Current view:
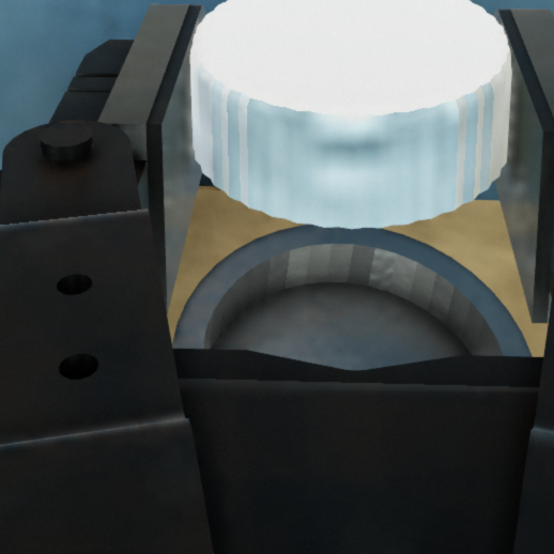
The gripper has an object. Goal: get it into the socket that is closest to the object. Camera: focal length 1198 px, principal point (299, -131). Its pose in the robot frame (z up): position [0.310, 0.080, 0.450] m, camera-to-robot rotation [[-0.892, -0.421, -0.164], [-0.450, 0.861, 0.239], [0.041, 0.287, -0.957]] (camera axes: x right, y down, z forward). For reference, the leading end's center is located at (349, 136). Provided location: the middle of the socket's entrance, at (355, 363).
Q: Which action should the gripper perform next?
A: Tilt the object's back end 8° to the right and 11° toward the viewer, pivoting on its leading end. Shift the object 6.2 mm to the right and 2.5 mm toward the viewer. Then guide it straight in.
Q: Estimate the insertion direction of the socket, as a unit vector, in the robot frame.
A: [-0.35, 0.91, -0.24]
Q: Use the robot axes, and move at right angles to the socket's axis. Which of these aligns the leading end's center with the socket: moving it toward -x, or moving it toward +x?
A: -x
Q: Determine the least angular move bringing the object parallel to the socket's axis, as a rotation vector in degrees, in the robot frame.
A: [-11, -6, -6]
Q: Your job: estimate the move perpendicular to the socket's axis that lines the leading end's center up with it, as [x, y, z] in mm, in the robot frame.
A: [-5.5, -1.2, 3.5]
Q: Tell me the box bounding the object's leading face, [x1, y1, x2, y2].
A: [192, 63, 507, 230]
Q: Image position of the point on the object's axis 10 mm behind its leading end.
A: (350, 64)
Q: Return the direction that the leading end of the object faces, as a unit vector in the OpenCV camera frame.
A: [0.00, 0.95, 0.31]
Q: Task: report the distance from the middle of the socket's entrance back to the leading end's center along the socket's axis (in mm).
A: 38.1 mm
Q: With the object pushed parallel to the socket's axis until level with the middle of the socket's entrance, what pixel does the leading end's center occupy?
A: (315, 339)
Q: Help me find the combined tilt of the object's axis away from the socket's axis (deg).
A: 14°
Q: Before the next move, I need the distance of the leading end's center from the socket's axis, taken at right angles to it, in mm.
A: 6.6 mm
